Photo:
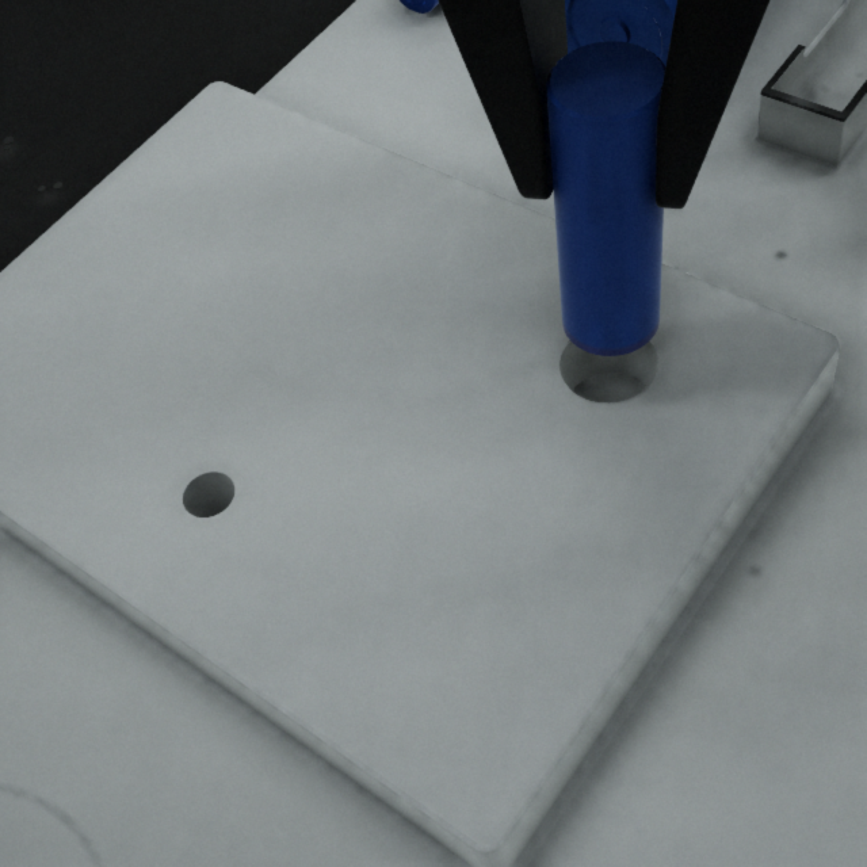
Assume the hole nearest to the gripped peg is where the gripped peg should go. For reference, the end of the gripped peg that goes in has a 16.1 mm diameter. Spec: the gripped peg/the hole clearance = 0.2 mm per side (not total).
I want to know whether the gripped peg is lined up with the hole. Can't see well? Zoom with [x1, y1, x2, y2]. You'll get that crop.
[327, 0, 867, 540]
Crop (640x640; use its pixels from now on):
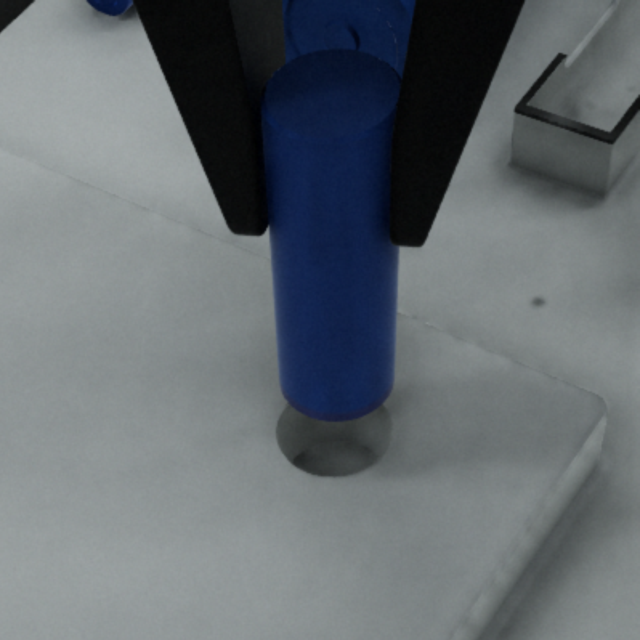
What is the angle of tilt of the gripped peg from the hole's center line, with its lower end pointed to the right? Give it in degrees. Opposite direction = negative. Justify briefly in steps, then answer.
Lower end at [336, 378]
30 mm back along its center line: [331, 222]
If it were straight, that would be at [329, 222]
The difference has a component of 2.1 px to the right
At about 8.24 px/mm, that's 2.1 / 8.24 = 0.3 mm
Its rear end leans asin(0.3 / 30) = 1° that way, so its lower end points to the left
Final answer: -1
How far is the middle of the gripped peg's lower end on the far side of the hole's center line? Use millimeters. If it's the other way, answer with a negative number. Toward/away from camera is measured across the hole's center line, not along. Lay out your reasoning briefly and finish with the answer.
Lower end at [336, 378], hole at [334, 429]
Gap along the axis ≈ 12.5 mm
Pushed straight in, it lands at [339, 433]
Its miss has a component of 3.8 px nearer to the camera
Scale that way ≈ 5.4 px/mm
Offset = 3.8 / 5.4 = 0.7 mm
Final answer: -0.7
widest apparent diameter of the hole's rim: 116 px
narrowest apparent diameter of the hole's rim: 89 px
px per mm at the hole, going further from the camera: 5.4
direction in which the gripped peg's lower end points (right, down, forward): [0.14, 0.56, 0.81]
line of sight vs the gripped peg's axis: 40°
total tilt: 0°
